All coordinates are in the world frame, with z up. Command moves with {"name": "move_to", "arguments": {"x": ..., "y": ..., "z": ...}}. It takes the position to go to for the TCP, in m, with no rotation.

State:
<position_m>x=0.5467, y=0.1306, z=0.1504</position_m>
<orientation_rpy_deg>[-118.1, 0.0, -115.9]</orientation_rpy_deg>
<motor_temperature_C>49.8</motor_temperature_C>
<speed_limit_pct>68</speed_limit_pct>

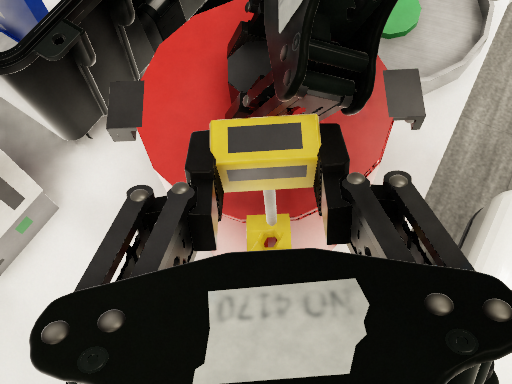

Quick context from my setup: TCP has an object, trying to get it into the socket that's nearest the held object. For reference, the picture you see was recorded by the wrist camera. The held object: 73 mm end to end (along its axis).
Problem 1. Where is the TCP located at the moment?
x=0.5467, y=0.1306, z=0.1504
